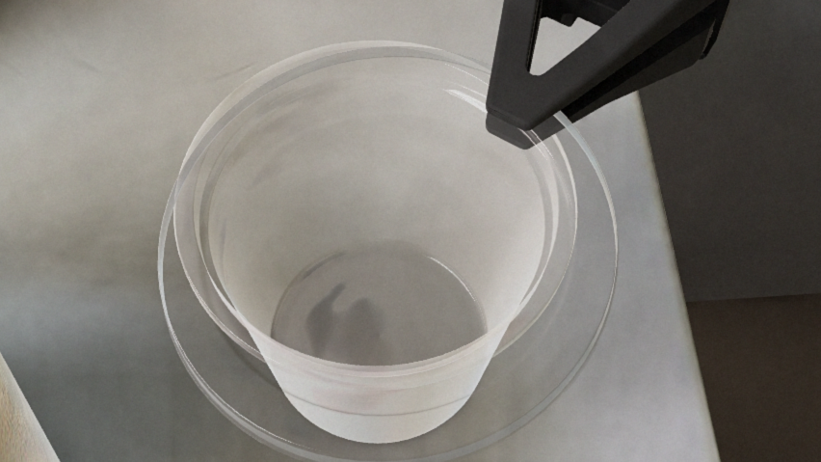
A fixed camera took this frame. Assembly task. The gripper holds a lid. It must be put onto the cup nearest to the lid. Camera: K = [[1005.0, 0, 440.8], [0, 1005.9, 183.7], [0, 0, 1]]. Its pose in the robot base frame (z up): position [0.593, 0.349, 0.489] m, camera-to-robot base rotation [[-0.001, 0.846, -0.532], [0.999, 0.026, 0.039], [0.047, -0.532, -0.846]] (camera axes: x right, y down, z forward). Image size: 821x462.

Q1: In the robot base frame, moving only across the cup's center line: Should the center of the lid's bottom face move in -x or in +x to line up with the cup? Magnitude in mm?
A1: 22.3 mm -x

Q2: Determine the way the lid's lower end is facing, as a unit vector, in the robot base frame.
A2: [-0.05, 0.08, -1.00]

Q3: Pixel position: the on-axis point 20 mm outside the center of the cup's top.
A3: (377, 155)

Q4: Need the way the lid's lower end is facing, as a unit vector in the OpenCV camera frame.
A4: [0.03, 0.49, 0.87]

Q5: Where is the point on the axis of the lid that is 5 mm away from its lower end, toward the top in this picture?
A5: (387, 233)

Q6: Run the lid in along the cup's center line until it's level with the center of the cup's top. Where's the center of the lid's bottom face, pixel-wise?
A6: (388, 260)

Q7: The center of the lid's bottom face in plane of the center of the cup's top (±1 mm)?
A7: no

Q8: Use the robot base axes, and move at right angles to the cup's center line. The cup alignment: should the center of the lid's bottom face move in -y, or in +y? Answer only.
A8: -y

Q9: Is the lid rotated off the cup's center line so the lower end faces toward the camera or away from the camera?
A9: away

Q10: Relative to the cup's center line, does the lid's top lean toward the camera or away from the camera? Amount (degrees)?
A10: 3° toward

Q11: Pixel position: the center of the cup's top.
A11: (377, 193)

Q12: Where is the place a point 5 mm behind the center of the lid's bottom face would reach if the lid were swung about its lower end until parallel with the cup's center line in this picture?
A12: (388, 232)

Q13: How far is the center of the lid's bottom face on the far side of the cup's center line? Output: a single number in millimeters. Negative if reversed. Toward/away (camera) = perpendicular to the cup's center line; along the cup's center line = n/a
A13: -22.4

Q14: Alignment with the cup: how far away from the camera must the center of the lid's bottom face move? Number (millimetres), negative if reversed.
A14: 22.4

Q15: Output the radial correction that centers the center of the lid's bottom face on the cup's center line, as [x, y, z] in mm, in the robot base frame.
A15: [-22.3, -3.8, 0.0]

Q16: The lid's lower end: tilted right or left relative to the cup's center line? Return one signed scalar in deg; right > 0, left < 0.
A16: 4

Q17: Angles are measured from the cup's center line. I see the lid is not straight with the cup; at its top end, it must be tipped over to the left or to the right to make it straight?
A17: It must be tipped to the right.
